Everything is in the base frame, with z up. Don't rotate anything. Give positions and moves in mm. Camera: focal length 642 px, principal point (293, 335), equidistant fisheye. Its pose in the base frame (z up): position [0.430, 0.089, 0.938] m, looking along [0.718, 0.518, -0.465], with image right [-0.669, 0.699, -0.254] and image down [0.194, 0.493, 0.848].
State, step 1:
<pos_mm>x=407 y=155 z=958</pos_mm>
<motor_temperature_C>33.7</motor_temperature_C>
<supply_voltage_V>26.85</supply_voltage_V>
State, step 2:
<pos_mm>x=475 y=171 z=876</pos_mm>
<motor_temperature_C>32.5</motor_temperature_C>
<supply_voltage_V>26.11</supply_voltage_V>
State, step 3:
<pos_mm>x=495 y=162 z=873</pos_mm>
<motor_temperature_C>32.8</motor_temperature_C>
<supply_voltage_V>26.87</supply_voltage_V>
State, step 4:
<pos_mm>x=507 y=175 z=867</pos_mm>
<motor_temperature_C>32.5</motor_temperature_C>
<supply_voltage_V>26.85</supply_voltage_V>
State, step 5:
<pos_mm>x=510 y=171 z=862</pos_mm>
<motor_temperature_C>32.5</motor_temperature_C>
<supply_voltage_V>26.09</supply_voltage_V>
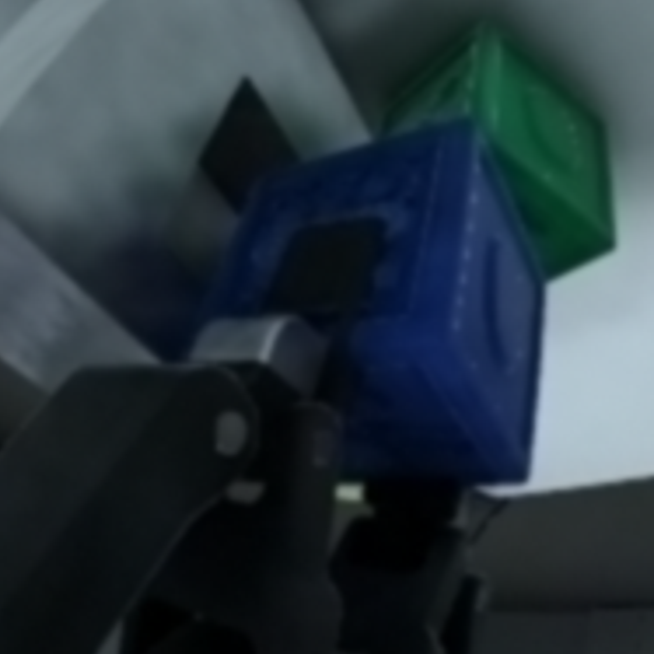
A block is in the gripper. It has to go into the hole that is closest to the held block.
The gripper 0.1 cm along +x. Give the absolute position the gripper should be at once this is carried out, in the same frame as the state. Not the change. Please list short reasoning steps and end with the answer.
Now at x=510 y=171 z=862
Move by x=1 y=0 z=0
x: 510 + 1 = 511
y: 171 + 0 = 171
z: 862 + 0 = 862
=> x=511 y=171 z=862
